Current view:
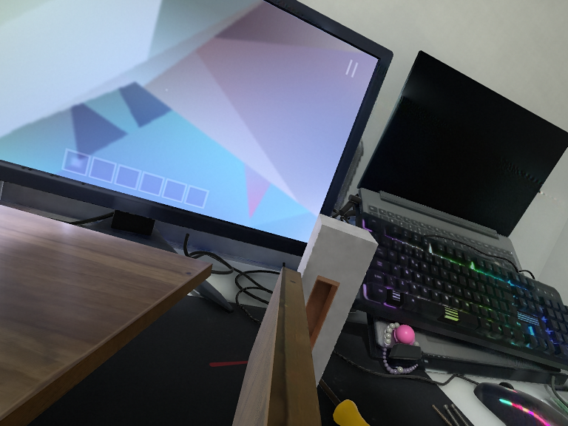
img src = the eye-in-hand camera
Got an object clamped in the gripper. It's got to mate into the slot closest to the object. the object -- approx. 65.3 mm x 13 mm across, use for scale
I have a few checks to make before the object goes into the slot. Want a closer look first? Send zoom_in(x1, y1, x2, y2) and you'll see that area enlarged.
zoom_in(100, 96, 430, 426)
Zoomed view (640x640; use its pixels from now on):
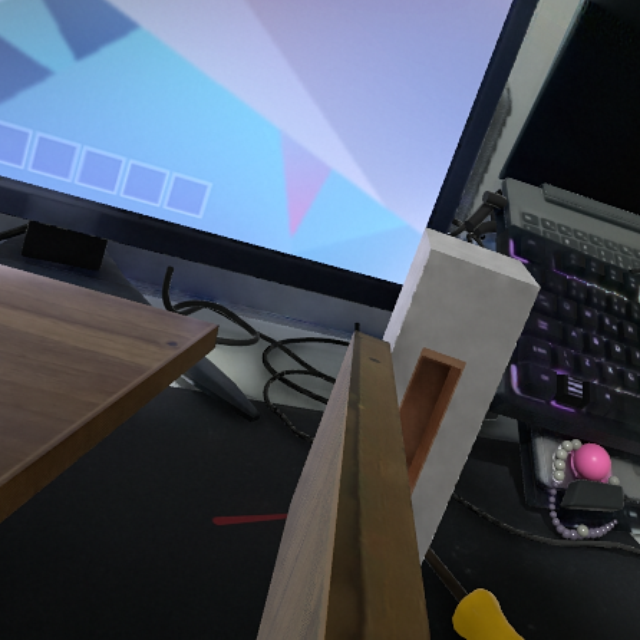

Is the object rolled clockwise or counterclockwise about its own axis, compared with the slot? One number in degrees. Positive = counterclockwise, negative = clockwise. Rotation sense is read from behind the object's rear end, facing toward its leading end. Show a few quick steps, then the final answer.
Across its leading end, its midline runs from (322, 417) to (357, 430)
Matched to the slot, that would run from (322, 417) to (357, 430)
So it's rolled about 0°
=> 0

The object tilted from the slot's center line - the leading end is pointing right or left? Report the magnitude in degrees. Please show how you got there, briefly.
Leading end at (339, 424)
50 mm back along its center line: (331, 489)
If it were straight, that would be at (325, 514)
The difference has a component of 4.9 px right
At about 3.7 px/mm, that's 4.9 / 3.7 = 1.3 mm
Its rear end leans asin(1.3 / 50) = 1° that way, so its leading end points left
=> 1 deg left

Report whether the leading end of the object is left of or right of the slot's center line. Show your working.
Leading end at (339, 424), slot at (408, 443)
Gap along the axis ≈ 13.0 mm
Pushed straight in, it lands at (342, 406)
Its miss has a component of 68.0 px left
Scale that way ≈ 2.75 px/mm
Offset = 68.0 / 2.75 = 24.7 mm
=> left

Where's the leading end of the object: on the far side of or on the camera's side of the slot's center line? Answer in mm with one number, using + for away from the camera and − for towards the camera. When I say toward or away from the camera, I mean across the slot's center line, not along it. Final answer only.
-13.0

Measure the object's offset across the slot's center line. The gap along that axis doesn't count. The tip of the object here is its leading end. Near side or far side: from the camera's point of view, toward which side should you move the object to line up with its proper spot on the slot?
Far side

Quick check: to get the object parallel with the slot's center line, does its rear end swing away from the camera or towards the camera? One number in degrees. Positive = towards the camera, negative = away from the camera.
-8

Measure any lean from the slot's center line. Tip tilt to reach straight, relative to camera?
8° toward the camera.
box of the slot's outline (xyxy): [358, 355, 461, 526]
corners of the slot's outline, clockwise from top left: (421, 355), (461, 369), (396, 526), (358, 513)
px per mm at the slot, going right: 2.7
